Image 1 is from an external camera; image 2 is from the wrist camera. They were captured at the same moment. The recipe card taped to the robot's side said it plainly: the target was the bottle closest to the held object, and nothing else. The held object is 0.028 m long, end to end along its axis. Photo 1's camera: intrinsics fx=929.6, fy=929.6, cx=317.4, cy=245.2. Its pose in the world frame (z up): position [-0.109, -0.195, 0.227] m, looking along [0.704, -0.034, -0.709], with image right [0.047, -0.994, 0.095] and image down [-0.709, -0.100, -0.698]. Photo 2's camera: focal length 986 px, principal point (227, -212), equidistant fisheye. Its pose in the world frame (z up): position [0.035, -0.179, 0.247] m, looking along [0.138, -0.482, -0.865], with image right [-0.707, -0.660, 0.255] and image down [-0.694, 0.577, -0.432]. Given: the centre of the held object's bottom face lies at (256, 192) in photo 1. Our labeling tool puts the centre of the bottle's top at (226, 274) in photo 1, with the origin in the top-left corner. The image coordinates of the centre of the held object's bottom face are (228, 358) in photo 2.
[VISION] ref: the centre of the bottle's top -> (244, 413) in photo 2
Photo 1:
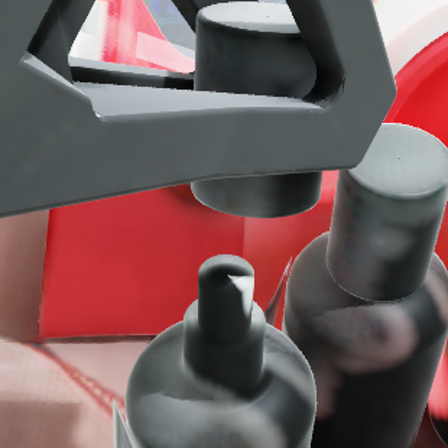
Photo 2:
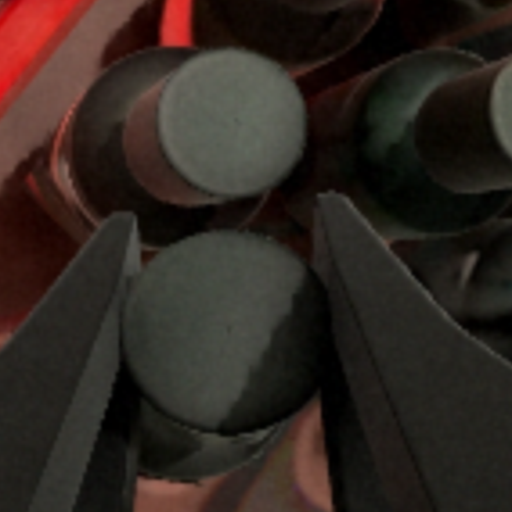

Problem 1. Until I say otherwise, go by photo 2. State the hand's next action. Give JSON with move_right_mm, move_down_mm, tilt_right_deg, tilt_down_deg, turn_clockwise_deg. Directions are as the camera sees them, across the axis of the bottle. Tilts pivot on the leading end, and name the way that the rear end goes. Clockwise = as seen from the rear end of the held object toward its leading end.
{"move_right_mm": 4.7, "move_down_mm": 9.0, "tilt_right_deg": 15, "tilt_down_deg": 12, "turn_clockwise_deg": 0}
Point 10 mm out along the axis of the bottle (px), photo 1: (228, 230)
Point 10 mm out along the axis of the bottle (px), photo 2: (266, 425)
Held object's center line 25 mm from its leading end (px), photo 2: (227, 334)
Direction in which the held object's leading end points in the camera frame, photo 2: [0.00, 0.63, 0.78]
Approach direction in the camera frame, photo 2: [-0.25, 0.43, 0.87]
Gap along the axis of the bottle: 9.6 mm
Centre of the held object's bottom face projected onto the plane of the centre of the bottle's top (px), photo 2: (209, 350)
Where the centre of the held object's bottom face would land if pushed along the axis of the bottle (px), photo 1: (253, 235)
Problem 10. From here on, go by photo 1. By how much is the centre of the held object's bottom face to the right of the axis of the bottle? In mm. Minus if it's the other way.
+4.1
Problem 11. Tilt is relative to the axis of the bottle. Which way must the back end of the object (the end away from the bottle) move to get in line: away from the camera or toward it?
Toward it
